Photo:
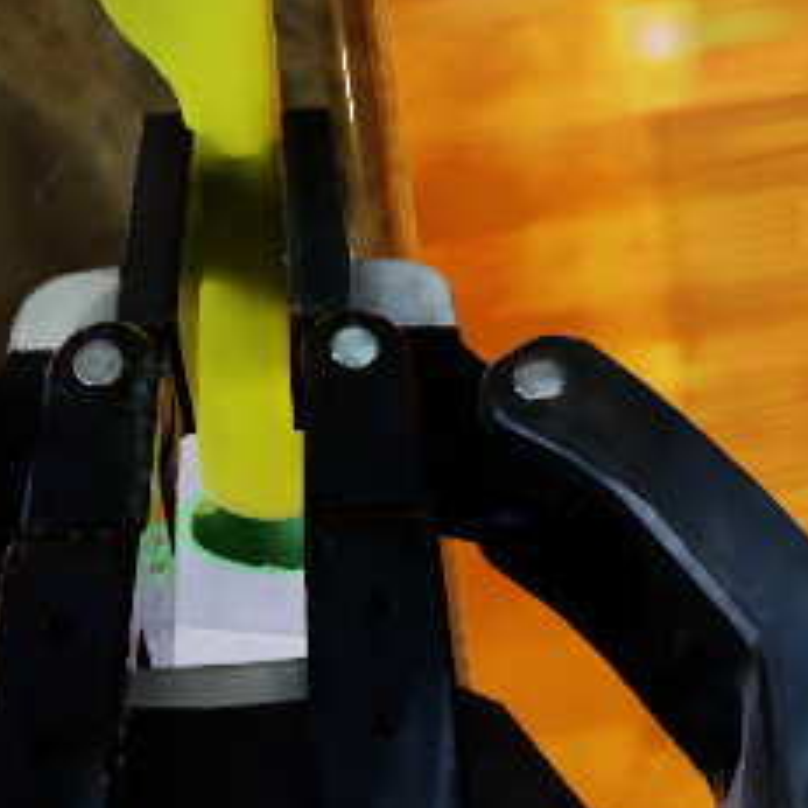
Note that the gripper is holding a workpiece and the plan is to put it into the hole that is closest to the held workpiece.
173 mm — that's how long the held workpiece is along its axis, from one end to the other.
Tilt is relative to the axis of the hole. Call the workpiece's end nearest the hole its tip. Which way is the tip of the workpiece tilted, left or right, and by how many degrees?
Right, 8 degrees
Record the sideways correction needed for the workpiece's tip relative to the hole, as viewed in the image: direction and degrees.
Left, 8°
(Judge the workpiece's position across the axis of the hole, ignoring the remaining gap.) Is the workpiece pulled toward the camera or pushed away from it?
pulled
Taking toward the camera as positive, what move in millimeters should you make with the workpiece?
-3.4 mm
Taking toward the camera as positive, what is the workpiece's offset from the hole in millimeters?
3.4 mm
